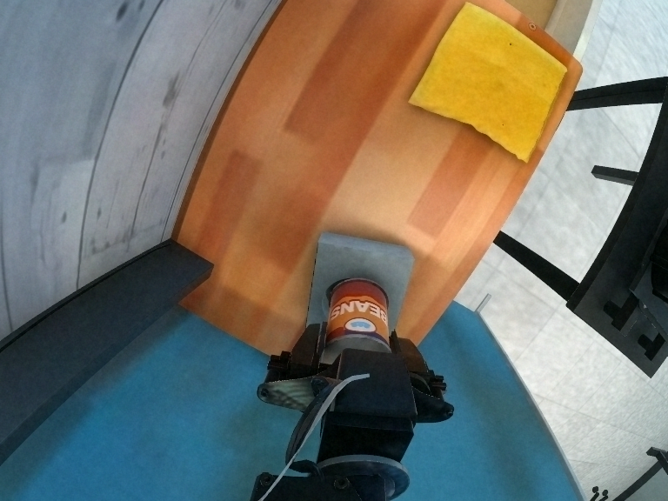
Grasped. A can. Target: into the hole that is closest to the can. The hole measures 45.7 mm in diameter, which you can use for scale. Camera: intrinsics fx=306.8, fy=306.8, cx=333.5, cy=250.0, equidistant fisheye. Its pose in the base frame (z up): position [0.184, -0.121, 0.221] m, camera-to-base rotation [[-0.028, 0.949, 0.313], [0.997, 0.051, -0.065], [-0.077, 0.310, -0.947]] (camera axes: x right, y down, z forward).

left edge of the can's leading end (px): (328, 301)
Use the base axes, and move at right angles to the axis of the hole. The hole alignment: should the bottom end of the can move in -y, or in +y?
-y
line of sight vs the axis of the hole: 28°
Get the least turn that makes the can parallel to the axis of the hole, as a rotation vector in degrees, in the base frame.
[0, -12, 0]
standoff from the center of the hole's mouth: 4.9 mm
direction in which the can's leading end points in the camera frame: [0.09, -0.50, 0.86]
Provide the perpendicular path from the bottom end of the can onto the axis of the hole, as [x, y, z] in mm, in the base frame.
[5.3, -5.4, 0.0]
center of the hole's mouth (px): (351, 305)
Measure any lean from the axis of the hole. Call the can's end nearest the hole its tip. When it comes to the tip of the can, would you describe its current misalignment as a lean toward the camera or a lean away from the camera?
Toward
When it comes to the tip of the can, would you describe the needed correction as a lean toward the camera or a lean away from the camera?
Away
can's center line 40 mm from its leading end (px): (357, 341)
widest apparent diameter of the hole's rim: 59 px
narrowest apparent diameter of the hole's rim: 51 px
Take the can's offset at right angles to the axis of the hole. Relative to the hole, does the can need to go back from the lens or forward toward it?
Back from the lens, 5.1 mm.
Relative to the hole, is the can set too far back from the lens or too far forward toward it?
Too far forward toward the lens, 5.1 mm.
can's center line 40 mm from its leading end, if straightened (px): (358, 331)
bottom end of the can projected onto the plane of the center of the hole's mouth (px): (358, 299)
